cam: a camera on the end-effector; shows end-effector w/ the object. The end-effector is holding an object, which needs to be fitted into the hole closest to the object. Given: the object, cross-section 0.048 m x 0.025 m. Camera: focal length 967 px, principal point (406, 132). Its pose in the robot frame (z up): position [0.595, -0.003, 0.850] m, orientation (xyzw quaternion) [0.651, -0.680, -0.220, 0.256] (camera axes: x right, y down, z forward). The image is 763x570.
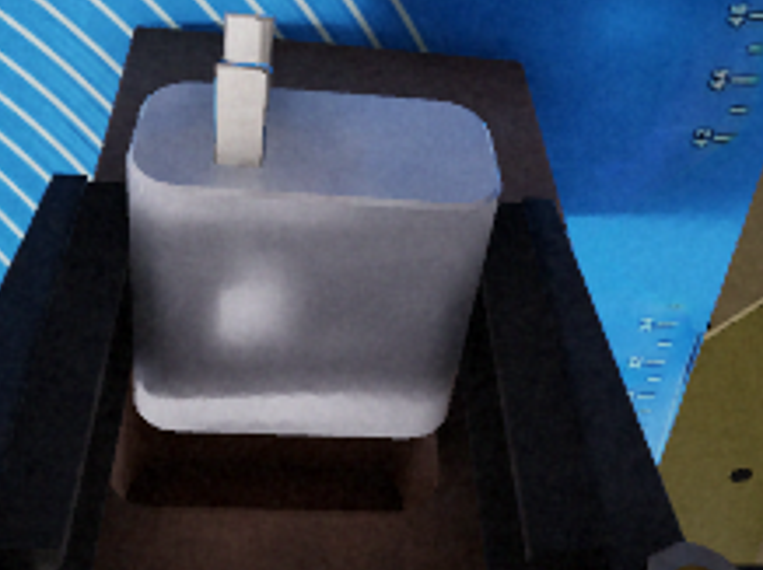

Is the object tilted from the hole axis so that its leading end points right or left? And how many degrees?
Right, 1°
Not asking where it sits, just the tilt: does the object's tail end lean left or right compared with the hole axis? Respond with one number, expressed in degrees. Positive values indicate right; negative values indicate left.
-1
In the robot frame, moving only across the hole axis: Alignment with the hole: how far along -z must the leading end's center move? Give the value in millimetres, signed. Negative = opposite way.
-9.9
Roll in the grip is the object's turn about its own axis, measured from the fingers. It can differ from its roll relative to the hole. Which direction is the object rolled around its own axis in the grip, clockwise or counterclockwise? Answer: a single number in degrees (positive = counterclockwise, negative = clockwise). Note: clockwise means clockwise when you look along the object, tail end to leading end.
0
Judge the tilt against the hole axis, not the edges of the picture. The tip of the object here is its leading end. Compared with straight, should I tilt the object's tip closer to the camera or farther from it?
Farther from the camera.
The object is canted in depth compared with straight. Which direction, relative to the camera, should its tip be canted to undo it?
Away from the camera
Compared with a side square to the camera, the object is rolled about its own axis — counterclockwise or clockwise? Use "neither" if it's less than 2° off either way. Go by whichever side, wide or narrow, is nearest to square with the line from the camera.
Counterclockwise
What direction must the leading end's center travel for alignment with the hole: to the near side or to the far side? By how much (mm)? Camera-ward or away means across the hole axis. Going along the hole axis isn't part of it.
Near side, 10.0 mm
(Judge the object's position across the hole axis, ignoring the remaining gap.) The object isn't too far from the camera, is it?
Yes, it is.
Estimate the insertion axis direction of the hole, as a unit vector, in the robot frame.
[-0.98, 0.18, 0.00]
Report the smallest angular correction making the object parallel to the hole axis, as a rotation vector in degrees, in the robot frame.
[-1, -4, -1]
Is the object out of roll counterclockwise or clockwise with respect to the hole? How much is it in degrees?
0°
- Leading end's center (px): (295, 370)
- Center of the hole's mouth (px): (278, 430)
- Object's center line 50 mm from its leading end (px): (322, 109)
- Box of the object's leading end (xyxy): [135, 308, 447, 438]
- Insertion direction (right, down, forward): [-0.16, 0.77, 0.62]
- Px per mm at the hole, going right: 6.6
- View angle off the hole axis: 34°
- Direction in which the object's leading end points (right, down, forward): [-0.13, 0.82, 0.56]
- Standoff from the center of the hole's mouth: 1.8 mm
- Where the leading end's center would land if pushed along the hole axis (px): (294, 377)
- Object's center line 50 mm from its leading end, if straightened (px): (329, 127)
